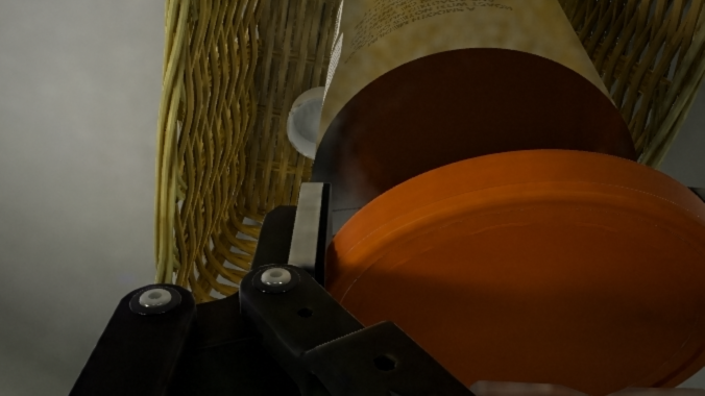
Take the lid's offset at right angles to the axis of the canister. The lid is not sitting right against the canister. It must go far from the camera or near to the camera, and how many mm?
Near to the camera, by 3.7 mm.

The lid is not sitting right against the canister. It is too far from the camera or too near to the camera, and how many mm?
Too far from the camera, by 3.7 mm.

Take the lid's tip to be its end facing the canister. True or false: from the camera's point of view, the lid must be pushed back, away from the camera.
False

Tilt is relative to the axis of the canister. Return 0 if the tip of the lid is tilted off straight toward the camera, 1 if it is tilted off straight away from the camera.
0

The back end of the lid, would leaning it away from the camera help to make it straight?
No

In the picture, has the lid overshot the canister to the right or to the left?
It has overshot to the right.

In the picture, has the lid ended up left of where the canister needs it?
No

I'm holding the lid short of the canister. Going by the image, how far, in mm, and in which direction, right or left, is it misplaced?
4.9 mm, right
